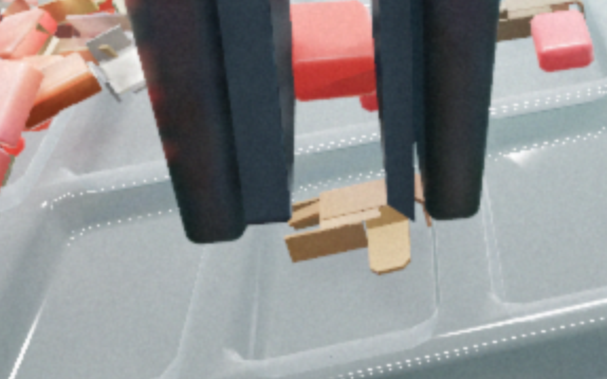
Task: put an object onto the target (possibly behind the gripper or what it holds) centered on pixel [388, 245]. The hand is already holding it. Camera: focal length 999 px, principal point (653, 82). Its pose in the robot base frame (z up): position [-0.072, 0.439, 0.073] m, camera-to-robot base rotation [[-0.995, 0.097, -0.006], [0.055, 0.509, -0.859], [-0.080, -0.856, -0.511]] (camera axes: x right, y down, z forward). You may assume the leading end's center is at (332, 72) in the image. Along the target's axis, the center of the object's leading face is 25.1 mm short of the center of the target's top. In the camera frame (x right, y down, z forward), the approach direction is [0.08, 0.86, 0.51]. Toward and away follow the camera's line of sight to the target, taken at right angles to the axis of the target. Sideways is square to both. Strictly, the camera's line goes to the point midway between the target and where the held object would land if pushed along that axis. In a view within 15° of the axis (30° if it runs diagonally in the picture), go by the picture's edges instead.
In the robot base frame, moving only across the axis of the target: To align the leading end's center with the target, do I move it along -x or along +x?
+x
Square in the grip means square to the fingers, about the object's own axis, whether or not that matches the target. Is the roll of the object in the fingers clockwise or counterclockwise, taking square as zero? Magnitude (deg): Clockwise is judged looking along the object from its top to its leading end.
Counterclockwise, 4°
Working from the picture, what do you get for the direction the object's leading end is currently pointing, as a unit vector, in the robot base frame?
[0.18, 0.01, -0.98]
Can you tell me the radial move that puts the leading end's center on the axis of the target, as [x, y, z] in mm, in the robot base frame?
[1.3, -5.7, 0.0]
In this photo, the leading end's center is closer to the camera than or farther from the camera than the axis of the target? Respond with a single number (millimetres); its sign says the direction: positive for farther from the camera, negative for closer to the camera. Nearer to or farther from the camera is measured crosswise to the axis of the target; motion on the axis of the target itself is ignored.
-5.8
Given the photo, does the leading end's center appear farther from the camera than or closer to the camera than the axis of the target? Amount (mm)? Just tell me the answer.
Closer, 5.8 mm
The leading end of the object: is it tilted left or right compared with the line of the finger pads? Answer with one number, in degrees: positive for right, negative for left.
0
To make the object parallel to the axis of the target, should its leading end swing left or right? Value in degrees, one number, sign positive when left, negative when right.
-10
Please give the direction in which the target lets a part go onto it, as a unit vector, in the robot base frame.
[0.00, 0.00, -1.00]
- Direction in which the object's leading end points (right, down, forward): [-0.10, 0.86, 0.49]
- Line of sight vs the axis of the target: 53°
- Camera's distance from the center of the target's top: 11.4 cm
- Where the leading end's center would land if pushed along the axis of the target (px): (391, 280)
